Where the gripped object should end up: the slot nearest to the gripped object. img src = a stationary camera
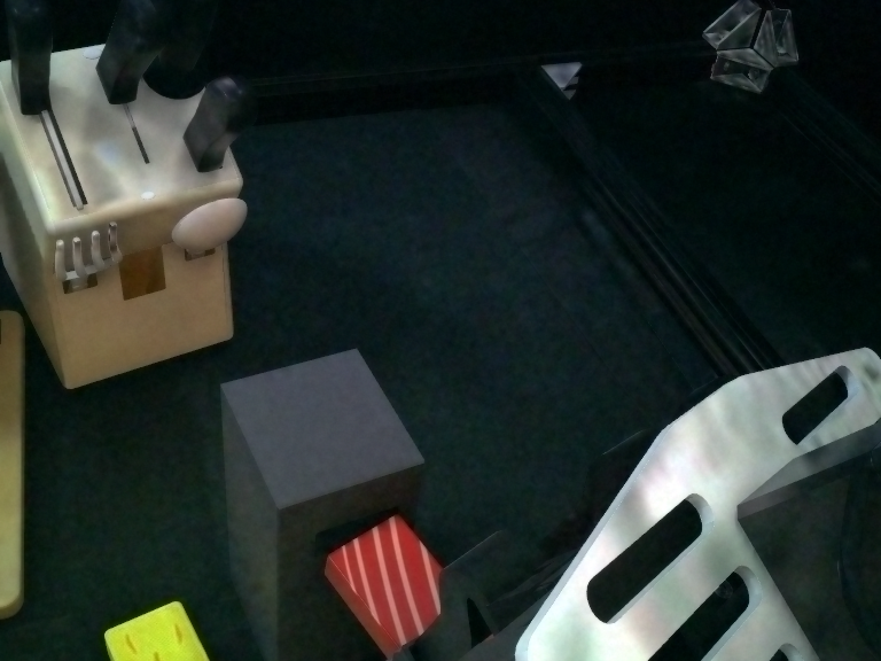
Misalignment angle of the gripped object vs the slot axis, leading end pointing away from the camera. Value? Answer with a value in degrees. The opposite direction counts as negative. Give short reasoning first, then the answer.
If it were straight, the gripped object would be seen about 59° from end-on
It's seen about 70° from end-on
Its rear end leans 70 - 59 = 11° away from the camera, so its leading end points towards the camera
Answer: -11
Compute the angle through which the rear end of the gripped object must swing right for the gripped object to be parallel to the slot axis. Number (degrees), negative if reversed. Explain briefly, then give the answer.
Leading end at (360, 542)
20 mm back along its center line: (402, 596)
If it were straight, that would be at (389, 599)
The difference has a component of 12.6 px right
At about 3.7 px/mm, that's 12.6 / 3.7 = 3.4 mm
Its rear end leans asin(3.4 / 20) = 10° that way, so its leading end points left
Answer: -10
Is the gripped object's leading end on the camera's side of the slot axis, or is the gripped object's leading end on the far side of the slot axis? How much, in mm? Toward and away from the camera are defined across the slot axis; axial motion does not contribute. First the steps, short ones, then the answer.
Leading end at (360, 542), slot at (356, 531)
Gap along the axis ≈ 3.8 mm
Pushed straight in, it lands at (355, 531)
Its miss has a component of 0.3 px towards the camera
Scale that way ≈ 1.83 px/mm
Offset = 0.3 / 1.83 = 0.2 mm
Answer: camera's side, 0.2 mm
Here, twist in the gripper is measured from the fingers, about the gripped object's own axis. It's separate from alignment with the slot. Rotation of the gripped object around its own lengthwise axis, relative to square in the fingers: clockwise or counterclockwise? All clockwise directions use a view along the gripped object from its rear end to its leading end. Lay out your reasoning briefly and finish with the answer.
Across its leading end, its midline runs from (324, 564) to (395, 521)
Square in the fingers, that would run from (326, 557) to (392, 527)
So it's rolled about 14° counterclockwise
Answer: counterclockwise
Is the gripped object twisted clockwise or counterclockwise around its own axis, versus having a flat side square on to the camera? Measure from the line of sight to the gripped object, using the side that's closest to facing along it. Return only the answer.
clockwise
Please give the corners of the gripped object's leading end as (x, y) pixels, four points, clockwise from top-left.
(326, 554), (397, 511), (392, 530), (322, 573)
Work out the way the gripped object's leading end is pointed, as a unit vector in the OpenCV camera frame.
[-0.61, -0.66, 0.44]
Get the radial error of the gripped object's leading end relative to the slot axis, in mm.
0.5 mm
